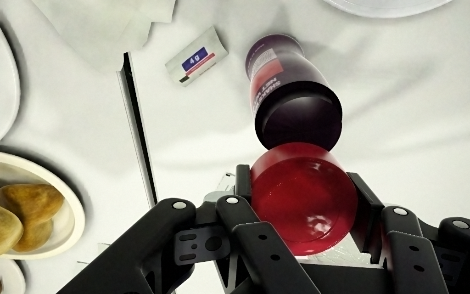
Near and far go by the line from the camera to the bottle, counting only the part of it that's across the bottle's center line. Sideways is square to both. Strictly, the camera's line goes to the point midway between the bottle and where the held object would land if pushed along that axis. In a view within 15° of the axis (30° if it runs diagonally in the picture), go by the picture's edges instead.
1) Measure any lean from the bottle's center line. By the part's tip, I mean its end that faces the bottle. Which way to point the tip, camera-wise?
Toward the camera.

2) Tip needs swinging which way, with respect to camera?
Toward the camera.

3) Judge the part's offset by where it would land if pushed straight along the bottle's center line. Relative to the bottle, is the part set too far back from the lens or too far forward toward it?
Too far back from the lens, 12 mm.

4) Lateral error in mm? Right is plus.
-13 mm

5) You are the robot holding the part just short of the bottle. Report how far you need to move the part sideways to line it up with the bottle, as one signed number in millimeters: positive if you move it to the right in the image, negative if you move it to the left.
+13 mm
